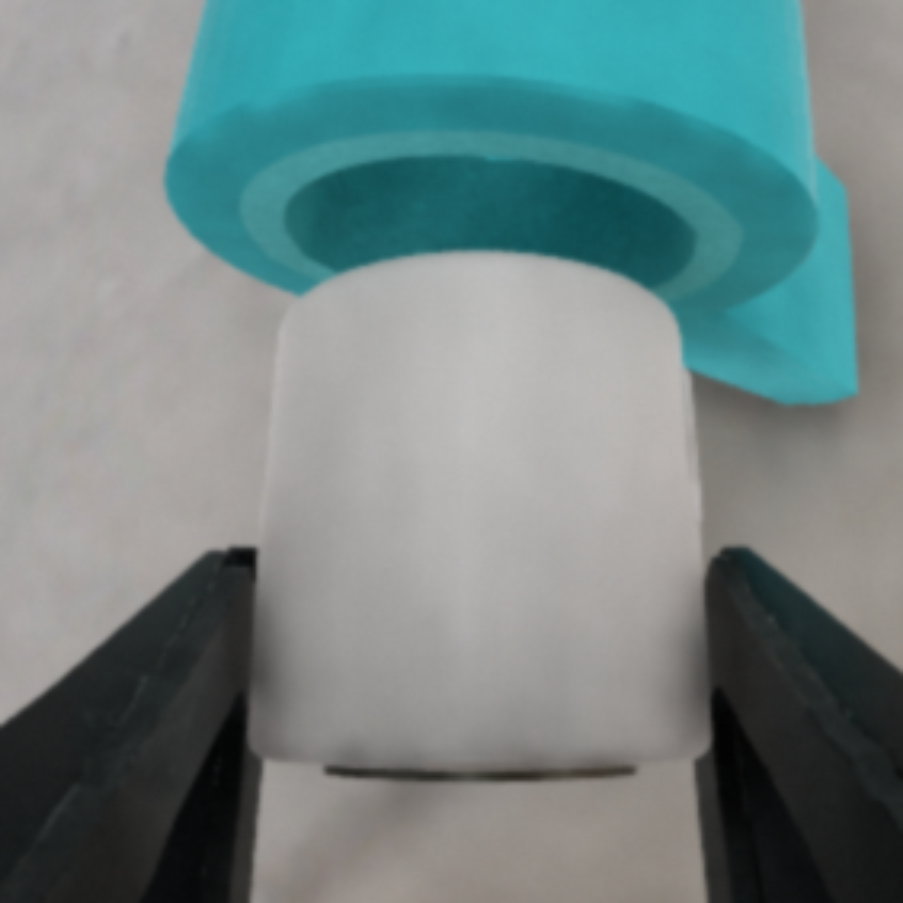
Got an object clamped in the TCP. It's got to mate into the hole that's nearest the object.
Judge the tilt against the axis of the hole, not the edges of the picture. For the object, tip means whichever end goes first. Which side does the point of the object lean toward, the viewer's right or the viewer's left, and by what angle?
The viewer's left, 4°
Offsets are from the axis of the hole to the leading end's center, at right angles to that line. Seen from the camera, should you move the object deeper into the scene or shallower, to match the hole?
Deeper
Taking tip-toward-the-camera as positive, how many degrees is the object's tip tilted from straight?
-8 degrees
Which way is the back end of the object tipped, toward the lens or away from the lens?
Toward the lens
